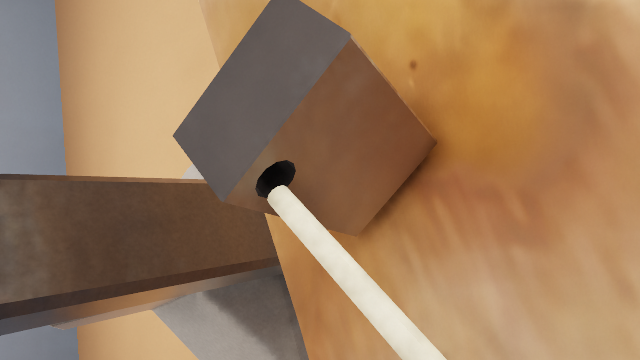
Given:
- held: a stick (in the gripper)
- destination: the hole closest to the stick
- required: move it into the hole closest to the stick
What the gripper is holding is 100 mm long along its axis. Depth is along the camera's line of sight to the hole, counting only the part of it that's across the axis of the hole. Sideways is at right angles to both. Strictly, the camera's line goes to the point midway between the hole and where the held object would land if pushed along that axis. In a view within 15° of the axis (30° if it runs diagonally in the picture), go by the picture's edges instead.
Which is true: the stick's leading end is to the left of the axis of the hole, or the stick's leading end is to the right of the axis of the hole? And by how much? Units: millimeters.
left, 1.8 mm
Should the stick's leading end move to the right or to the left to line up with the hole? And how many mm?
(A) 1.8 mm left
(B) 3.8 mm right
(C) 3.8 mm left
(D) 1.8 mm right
D
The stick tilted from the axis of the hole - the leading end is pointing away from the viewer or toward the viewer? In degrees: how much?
away, 1 deg
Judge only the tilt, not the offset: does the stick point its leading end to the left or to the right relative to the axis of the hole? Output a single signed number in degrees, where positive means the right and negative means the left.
-1
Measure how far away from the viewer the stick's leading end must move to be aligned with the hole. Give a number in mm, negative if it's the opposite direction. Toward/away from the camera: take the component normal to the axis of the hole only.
-2.4
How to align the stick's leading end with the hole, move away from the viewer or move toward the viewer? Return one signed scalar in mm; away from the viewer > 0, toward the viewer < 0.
-2.4
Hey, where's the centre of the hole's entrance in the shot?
(276, 179)
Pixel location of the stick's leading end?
(277, 194)
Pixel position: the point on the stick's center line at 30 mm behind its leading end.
(381, 311)
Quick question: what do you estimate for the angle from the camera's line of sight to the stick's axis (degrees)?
55 deg
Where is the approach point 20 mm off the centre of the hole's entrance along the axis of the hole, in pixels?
(340, 251)
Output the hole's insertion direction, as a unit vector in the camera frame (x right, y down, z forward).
[-0.60, -0.61, 0.52]
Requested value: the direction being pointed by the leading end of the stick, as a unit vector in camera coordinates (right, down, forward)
[-0.60, -0.59, 0.54]
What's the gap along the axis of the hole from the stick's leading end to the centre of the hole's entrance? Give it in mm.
1.3 mm
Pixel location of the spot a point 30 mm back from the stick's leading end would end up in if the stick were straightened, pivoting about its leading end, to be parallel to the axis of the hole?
(380, 313)
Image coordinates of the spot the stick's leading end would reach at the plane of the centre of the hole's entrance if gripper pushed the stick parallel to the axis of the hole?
(273, 190)
